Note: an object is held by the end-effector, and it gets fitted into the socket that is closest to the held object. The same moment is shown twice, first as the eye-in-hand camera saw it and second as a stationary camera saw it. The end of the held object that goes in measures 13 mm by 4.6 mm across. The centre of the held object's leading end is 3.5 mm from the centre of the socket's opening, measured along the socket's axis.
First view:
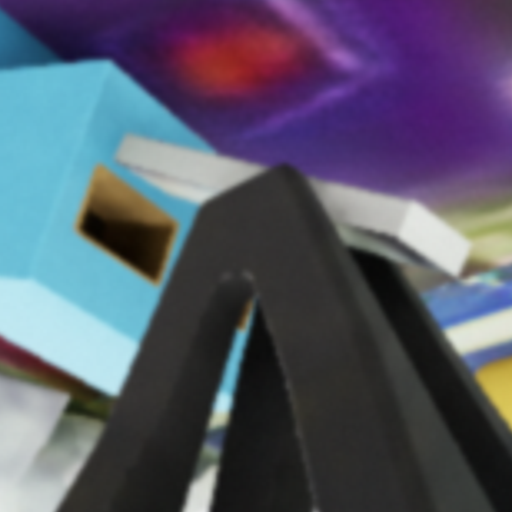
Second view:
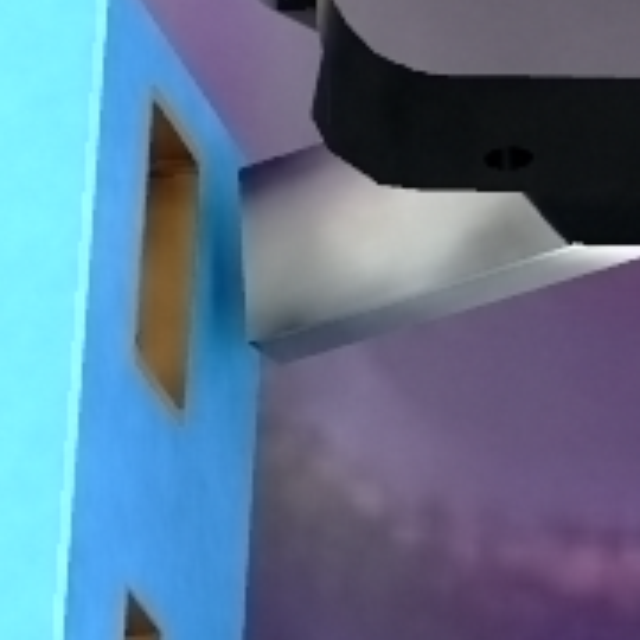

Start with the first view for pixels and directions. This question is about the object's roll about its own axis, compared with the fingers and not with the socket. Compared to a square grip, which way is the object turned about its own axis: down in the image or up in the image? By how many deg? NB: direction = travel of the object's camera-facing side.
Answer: Down, 2°
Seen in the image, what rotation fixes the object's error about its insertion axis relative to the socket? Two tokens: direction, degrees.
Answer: clockwise 4
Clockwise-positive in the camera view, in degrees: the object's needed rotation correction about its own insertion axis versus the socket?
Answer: 4°
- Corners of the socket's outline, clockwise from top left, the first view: (100, 167), (175, 223), (156, 282), (78, 230)
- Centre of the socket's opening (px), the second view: (168, 255)
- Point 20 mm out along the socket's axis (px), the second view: (463, 228)
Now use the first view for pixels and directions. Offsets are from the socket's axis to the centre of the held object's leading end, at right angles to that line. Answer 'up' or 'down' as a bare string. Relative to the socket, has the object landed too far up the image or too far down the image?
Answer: up
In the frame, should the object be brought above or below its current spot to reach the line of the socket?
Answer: Below
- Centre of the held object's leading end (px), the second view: (260, 266)
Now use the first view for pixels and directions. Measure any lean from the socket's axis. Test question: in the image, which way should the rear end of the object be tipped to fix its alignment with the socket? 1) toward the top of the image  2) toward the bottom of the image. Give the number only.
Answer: 1
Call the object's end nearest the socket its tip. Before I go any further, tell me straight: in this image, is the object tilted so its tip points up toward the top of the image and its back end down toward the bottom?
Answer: Yes
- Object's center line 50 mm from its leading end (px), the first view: (405, 232)
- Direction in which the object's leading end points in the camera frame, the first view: [-0.75, -0.14, 0.65]
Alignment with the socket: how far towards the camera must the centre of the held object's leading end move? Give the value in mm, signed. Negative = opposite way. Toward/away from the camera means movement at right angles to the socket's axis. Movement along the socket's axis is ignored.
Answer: 1
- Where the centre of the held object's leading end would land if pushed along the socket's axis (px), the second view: (210, 271)
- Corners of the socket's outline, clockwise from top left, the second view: (152, 95), (199, 164), (183, 416), (135, 349)
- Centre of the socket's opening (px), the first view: (129, 226)
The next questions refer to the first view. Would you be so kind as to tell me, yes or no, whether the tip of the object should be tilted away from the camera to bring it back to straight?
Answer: No
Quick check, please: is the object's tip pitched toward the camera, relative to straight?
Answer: No
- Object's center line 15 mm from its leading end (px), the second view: (457, 206)
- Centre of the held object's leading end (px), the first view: (150, 165)
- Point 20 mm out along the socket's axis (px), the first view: (233, 229)
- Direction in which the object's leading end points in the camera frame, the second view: [-0.85, 0.26, 0.46]
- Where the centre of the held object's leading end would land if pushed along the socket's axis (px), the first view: (133, 165)
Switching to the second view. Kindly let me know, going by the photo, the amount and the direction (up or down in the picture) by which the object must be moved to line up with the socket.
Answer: Up, 1 mm
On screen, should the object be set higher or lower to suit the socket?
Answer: higher
